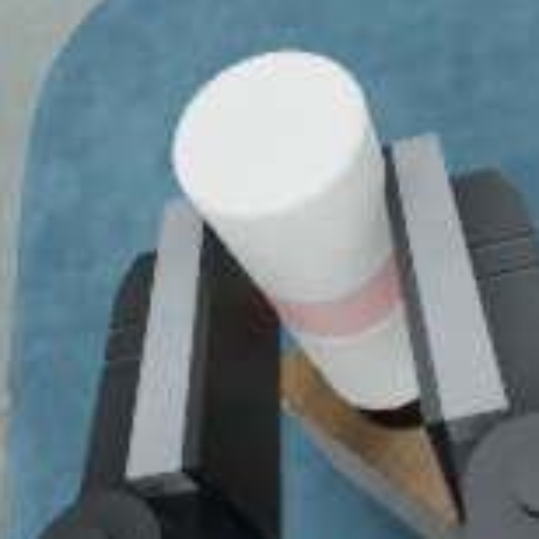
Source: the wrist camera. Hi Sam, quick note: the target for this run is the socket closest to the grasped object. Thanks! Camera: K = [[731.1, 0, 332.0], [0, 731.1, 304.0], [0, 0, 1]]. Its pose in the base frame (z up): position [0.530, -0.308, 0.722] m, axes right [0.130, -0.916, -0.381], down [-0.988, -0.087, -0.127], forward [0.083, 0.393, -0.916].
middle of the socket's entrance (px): (404, 369)
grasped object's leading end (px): (383, 353)
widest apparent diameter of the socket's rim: 127 px
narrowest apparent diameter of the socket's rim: 114 px
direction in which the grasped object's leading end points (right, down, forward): [0.25, 0.42, 0.87]
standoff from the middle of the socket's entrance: 13.8 mm
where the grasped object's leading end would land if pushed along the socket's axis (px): (398, 386)
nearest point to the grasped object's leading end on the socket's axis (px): (389, 335)

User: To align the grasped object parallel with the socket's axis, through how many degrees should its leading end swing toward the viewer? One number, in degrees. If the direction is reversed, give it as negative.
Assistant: 5

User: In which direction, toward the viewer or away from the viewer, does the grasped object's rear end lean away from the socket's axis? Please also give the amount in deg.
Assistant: 5° toward

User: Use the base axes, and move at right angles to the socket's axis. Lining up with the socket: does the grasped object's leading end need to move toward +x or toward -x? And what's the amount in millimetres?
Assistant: 3.2 mm +x

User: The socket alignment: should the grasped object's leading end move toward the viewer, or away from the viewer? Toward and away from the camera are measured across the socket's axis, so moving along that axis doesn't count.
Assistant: away

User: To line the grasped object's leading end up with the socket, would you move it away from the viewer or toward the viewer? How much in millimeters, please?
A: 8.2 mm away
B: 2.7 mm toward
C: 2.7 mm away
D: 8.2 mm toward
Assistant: C

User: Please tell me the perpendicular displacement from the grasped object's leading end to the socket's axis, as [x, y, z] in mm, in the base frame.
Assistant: [3.2, -0.2, -1.3]

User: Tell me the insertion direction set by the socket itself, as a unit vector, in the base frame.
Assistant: [-0.38, 0.04, -0.92]
